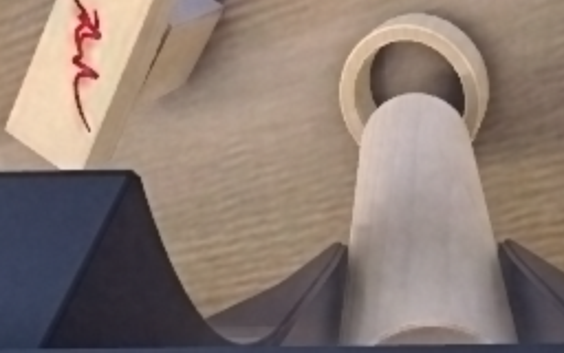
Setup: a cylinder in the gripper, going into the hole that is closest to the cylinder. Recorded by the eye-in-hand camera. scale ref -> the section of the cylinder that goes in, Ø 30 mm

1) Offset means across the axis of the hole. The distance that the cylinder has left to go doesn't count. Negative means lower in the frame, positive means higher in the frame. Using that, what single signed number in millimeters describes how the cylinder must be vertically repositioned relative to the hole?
+10 mm
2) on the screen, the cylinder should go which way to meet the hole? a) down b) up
b
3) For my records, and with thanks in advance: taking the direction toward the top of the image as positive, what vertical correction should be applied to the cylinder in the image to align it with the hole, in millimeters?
+10 mm
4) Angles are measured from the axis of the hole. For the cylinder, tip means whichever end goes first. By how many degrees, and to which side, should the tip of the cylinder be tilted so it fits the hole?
15° to the right
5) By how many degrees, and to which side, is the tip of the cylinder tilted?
15° to the left
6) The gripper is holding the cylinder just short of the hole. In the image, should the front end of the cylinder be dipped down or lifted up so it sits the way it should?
down
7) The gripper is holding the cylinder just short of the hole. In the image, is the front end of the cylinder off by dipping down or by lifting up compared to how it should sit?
up
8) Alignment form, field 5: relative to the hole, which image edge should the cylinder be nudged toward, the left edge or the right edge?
Left edge
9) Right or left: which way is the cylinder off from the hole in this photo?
It's off to the right.
